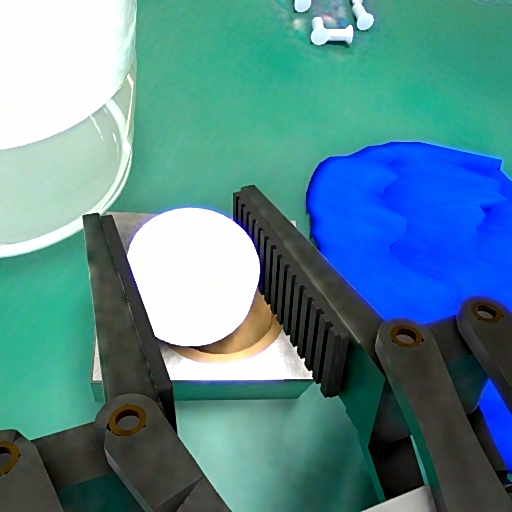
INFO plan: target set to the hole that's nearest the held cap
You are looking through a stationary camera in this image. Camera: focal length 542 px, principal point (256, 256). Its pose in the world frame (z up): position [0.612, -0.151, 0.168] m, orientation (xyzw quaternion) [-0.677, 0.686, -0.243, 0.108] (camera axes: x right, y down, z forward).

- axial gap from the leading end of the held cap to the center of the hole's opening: 5.7 mm
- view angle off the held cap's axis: 27°
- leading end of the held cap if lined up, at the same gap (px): (220, 287)
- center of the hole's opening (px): (218, 295)
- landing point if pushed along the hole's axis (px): (188, 296)
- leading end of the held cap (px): (190, 288)
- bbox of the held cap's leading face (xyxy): [126, 235, 251, 347]
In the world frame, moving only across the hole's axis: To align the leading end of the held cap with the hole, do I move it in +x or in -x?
+x
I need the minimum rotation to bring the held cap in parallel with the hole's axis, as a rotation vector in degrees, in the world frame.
[0, -1, 0]
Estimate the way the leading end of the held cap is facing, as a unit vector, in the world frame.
[-0.02, 0.00, -1.00]
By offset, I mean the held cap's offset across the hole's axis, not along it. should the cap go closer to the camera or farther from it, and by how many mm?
farther from the camera, 2.6 mm
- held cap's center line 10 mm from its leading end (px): (193, 272)
